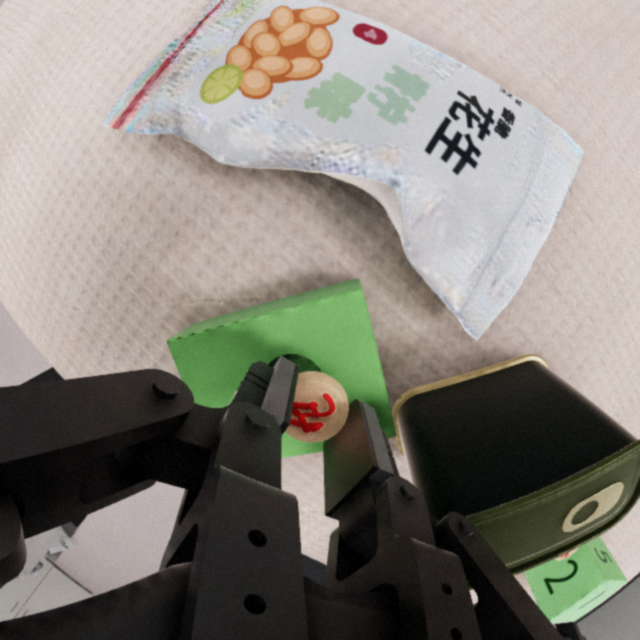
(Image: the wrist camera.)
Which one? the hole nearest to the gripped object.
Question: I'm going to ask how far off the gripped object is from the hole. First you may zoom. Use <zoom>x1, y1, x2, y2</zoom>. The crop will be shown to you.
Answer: <zoom>220, 280, 410, 470</zoom>
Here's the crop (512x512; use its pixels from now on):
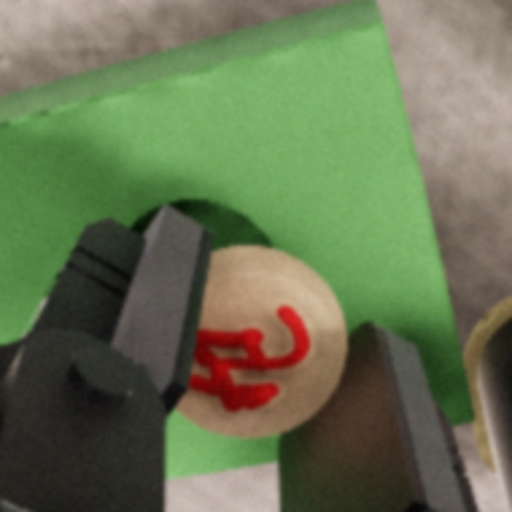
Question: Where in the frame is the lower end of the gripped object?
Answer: [247, 325]
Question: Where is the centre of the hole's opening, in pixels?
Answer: [197, 278]
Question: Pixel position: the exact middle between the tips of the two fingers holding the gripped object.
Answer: [248, 361]
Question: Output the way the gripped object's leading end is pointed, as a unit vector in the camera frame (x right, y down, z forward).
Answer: [-0.03, -0.20, 0.98]
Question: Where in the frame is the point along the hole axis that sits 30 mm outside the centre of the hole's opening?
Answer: [161, 384]
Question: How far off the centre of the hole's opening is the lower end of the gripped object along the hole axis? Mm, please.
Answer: 18.0 mm
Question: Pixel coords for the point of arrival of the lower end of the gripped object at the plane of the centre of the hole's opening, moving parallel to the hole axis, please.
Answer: [258, 268]
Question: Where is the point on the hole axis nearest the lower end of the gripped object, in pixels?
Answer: [178, 336]
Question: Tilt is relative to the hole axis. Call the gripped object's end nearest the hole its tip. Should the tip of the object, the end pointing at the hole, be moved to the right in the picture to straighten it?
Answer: Yes
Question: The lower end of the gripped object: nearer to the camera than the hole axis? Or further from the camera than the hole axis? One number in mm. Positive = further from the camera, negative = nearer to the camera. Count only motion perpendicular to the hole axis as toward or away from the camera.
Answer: -4.3
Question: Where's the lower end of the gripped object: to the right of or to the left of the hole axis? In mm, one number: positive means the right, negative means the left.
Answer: 8.4
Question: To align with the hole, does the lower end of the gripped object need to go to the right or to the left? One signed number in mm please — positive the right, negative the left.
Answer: -8.4
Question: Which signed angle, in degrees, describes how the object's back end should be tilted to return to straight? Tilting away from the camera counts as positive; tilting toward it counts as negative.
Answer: +4.2°
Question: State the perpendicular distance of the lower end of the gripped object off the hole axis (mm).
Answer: 9.4
